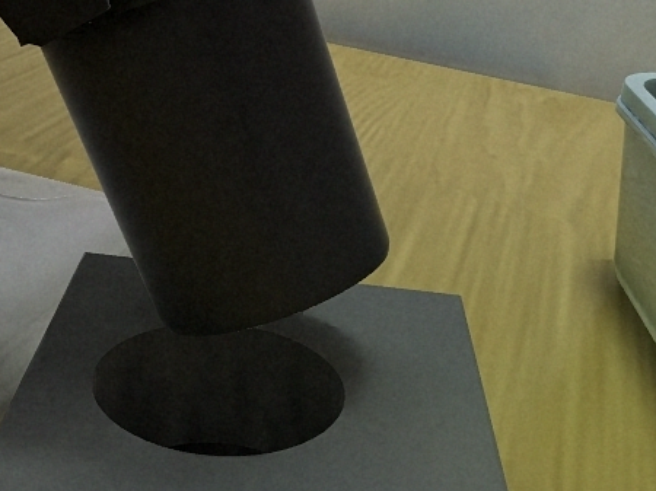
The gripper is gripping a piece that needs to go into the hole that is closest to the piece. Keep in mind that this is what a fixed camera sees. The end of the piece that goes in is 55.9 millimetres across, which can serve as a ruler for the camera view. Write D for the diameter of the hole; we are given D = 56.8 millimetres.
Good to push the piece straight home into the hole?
No. Swing the piece's top 25° right and 10° to the near side, pivoting on its bottom. Shift the piece 11.2 mm left and 14.3 mm to the near side. Then guide it straight in.

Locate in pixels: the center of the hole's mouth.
(221, 383)

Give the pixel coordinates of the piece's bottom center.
(278, 286)

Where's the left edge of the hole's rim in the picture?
(93, 372)

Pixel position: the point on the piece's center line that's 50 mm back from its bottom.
(196, 70)

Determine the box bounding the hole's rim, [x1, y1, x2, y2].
[92, 323, 344, 456]

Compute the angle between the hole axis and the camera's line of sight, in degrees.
58°

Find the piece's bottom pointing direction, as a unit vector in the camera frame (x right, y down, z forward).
[0.29, 0.86, 0.43]

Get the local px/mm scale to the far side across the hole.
2.3

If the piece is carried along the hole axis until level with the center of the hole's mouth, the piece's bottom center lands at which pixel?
(272, 356)

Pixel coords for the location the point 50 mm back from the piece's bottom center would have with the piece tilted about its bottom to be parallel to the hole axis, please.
(299, 68)
